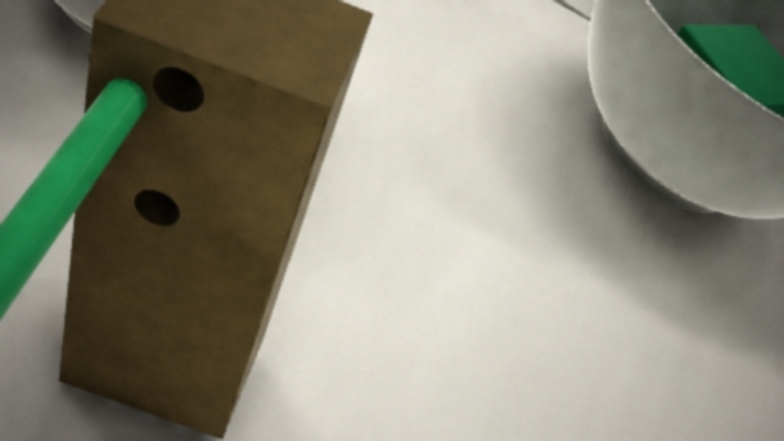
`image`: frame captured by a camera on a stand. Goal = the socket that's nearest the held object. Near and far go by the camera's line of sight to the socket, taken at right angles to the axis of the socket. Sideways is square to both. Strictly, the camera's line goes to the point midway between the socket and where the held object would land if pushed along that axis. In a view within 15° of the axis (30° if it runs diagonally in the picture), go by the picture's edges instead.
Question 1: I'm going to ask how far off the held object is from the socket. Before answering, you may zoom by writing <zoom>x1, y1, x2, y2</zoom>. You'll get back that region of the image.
<zoom>30, 0, 280, 250</zoom>
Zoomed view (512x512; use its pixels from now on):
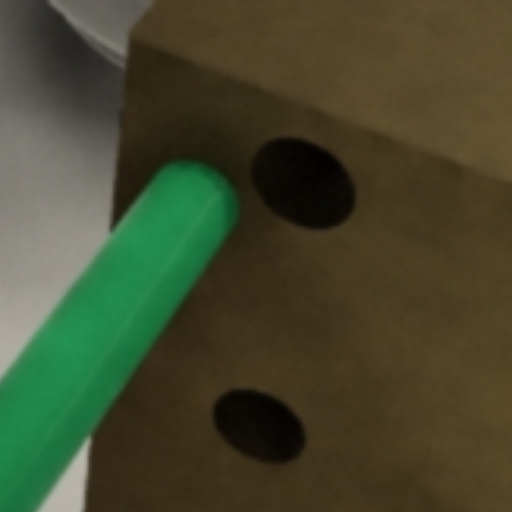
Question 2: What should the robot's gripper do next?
Tilt the held object's tail end 6° farther from the camera, pivoting on its leading end. Shift the held object 6.9 mm right and 5.9 mm closer to the camera. Then slide it straight in.
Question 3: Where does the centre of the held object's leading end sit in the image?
[195, 200]
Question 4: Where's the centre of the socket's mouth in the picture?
[303, 184]
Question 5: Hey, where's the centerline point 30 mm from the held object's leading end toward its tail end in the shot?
[60, 391]
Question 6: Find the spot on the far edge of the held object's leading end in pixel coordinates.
[176, 228]
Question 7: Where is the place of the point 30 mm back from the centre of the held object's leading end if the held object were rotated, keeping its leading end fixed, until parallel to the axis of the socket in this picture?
[41, 411]
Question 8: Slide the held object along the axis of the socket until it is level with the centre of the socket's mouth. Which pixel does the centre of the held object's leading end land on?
[210, 179]
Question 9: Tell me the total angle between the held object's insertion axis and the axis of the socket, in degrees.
6°
